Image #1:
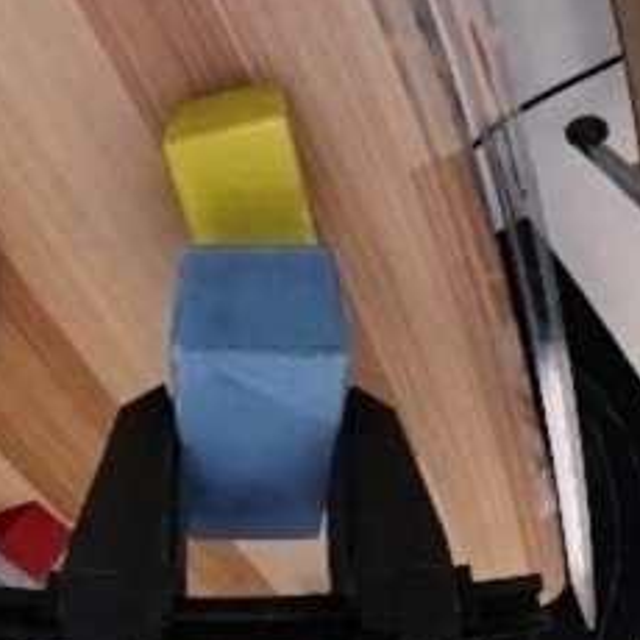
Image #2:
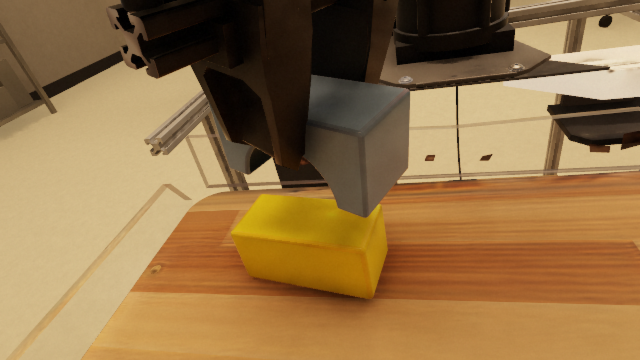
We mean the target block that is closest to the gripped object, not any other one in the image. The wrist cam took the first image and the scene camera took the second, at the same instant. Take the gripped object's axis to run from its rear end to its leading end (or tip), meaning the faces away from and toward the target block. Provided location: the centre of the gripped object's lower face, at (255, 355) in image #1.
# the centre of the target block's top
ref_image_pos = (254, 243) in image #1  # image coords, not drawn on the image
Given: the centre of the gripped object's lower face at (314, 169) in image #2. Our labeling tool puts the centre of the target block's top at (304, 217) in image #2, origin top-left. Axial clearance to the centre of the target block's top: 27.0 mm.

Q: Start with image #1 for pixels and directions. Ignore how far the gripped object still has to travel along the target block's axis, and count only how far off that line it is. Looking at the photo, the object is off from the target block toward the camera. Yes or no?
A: No
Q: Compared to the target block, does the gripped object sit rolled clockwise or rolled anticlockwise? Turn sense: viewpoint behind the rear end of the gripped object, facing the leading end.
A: Clockwise
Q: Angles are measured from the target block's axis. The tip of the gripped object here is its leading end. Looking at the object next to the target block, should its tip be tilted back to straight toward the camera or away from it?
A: Its tip should be tilted back away from the camera.
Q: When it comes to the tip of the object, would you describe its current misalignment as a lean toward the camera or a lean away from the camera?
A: Toward
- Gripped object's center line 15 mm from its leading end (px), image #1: (256, 407)
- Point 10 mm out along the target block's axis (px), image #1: (254, 264)
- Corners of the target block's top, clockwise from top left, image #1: (159, 143), (286, 113), (334, 328), (227, 349)
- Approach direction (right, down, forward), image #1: [-0.01, -0.54, 0.84]
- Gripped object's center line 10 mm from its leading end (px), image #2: (310, 145)
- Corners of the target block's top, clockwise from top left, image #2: (260, 192), (382, 201), (363, 251), (227, 232)
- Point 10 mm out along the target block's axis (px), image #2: (298, 198)
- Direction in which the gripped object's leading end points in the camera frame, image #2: [0.12, 0.80, 0.59]
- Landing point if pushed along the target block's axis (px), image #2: (328, 225)
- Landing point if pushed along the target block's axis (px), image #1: (253, 286)
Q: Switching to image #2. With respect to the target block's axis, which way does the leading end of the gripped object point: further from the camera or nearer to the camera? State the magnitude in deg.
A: 4 deg further
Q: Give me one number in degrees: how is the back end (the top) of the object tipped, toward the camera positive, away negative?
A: +4°
